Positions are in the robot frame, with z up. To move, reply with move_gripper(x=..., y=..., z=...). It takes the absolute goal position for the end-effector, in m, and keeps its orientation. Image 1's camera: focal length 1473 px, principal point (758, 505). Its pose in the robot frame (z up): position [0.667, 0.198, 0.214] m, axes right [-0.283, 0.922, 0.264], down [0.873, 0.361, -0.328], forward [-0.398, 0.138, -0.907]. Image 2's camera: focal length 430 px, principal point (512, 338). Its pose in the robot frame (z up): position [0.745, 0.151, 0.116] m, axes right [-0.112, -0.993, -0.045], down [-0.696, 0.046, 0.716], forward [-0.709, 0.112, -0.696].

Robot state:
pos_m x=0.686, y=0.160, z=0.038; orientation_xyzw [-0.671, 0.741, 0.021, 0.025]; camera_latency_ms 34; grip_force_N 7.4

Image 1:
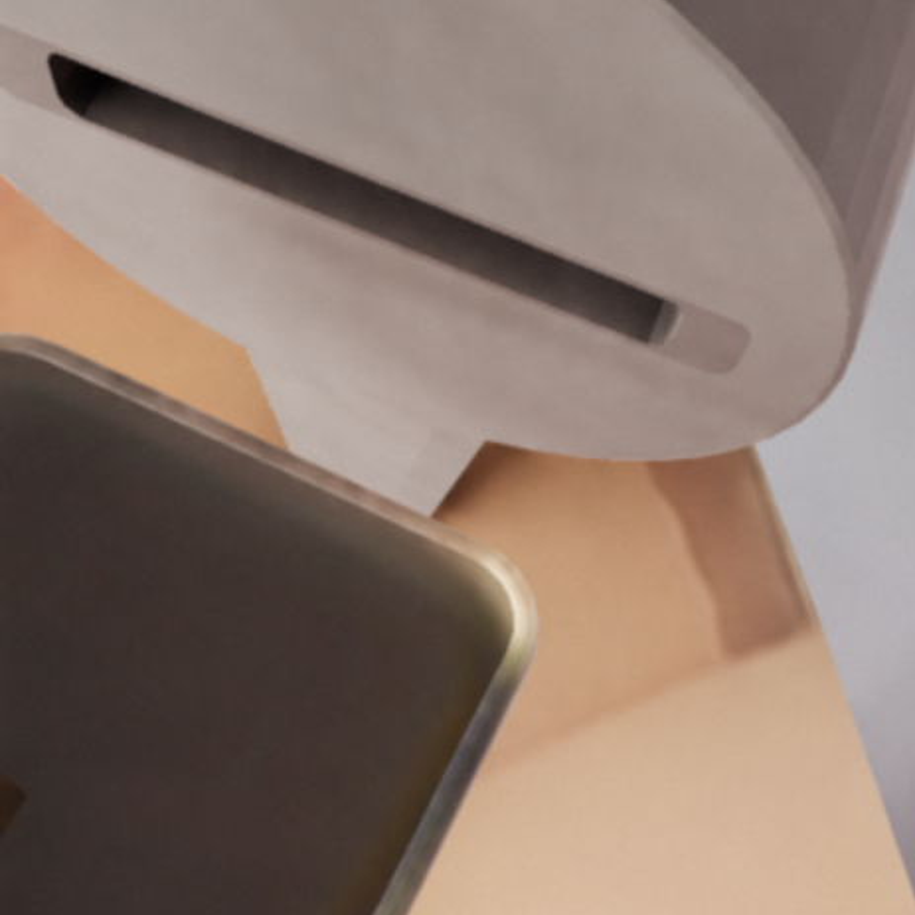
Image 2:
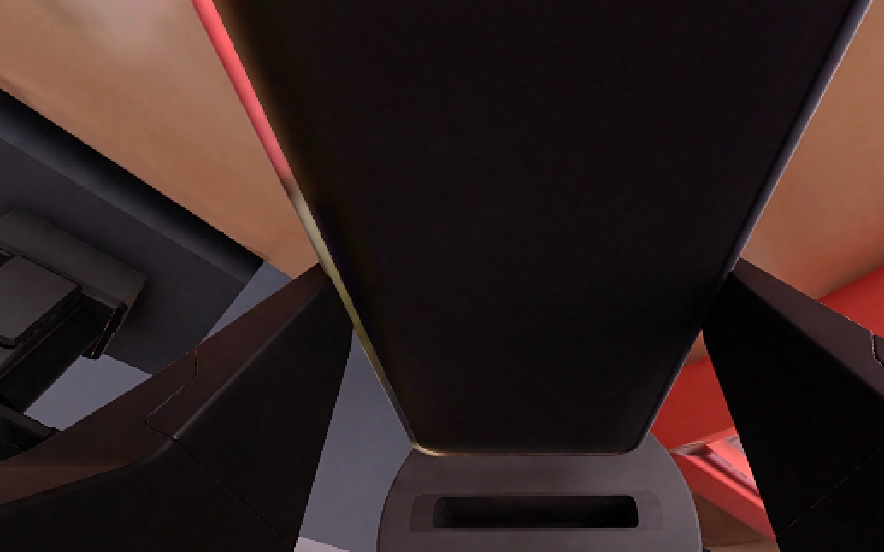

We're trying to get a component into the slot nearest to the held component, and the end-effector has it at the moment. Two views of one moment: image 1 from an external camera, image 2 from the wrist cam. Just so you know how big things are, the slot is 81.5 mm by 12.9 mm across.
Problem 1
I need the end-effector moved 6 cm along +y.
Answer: move_gripper(x=0.686, y=0.220, z=0.038)
